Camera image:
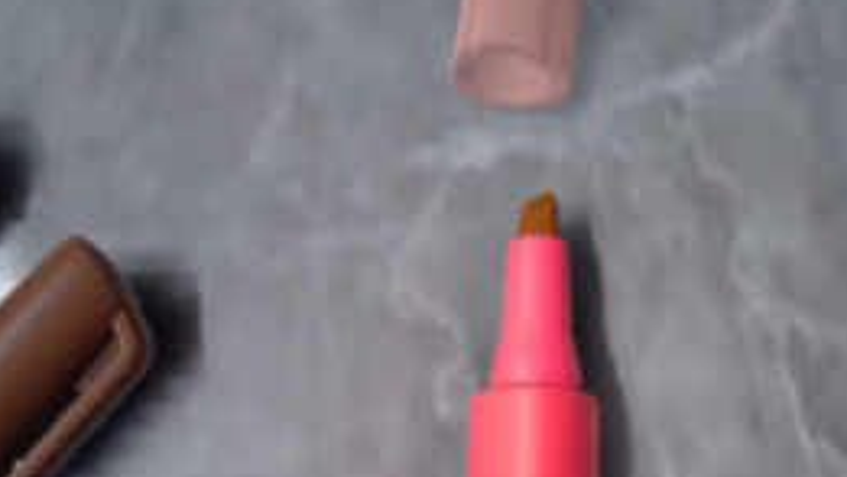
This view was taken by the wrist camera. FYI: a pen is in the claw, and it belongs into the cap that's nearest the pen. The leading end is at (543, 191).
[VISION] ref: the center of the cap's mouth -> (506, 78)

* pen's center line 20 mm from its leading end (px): (539, 346)
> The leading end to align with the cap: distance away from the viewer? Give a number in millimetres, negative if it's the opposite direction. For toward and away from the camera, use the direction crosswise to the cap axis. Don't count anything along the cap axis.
0.4
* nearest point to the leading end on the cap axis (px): (492, 185)
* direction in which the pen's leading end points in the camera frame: [0.03, -0.98, 0.19]
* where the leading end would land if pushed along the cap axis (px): (556, 84)
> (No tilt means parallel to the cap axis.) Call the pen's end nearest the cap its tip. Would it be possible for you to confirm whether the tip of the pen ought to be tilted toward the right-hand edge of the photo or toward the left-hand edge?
It ought to be tilted toward the right-hand edge.
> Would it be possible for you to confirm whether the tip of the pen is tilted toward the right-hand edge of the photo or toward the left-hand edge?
It is tilted toward the left-hand edge.
